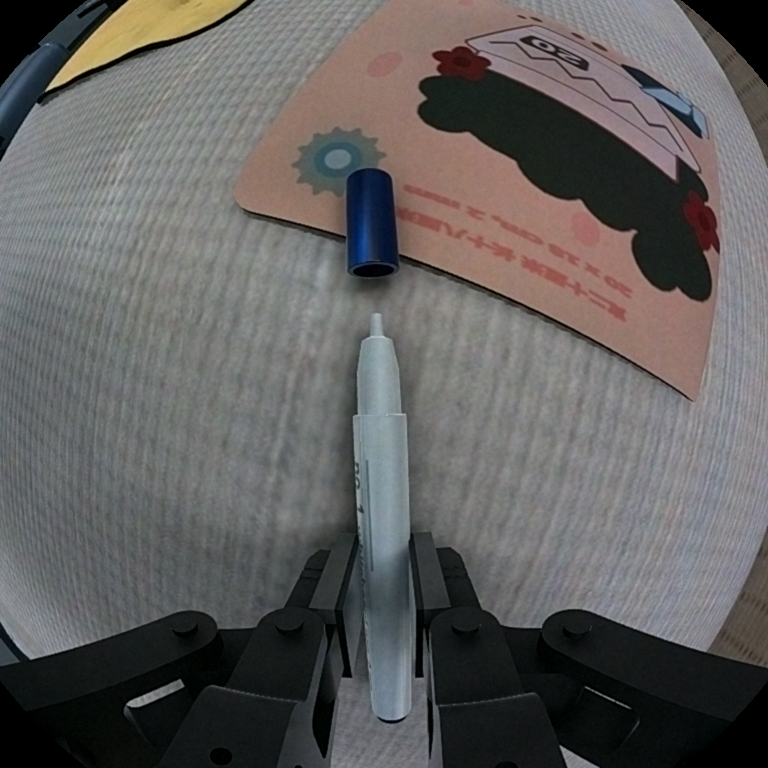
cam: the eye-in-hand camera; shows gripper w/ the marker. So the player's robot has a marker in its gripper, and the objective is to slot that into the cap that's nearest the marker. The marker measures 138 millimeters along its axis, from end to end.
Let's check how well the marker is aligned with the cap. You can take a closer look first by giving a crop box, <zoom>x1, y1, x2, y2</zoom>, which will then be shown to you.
<zoom>290, 180, 530, 420</zoom>
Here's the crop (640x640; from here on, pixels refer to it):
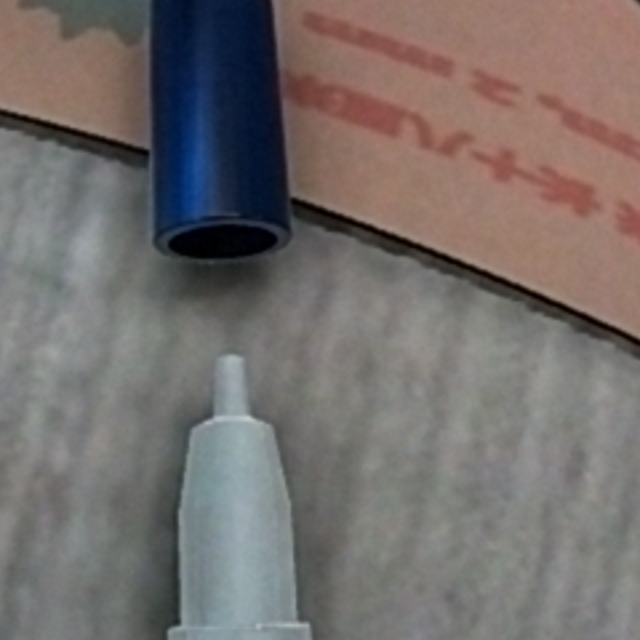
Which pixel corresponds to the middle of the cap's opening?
[222, 242]
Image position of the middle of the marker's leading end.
[229, 359]
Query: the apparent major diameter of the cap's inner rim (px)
110
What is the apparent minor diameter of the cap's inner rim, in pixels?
35
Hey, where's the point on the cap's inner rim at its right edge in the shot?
[278, 240]
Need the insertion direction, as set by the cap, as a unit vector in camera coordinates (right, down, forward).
[-0.05, -1.00, -0.01]
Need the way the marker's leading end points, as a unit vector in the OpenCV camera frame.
[-0.04, -1.00, 0.07]
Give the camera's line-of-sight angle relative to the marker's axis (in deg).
74.3
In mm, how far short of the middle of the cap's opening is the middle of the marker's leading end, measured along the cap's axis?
13.1 mm
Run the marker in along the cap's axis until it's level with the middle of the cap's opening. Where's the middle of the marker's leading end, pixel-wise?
[223, 235]
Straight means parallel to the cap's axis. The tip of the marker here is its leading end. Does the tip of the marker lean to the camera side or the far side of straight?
It leans to the far side, by 4.5°.
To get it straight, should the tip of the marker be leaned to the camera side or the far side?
Lean it 4.5° to the camera side.
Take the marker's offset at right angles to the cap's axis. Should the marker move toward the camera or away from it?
away
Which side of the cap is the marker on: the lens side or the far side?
the lens side
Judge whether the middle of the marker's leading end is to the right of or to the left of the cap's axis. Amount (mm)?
0.1 mm right
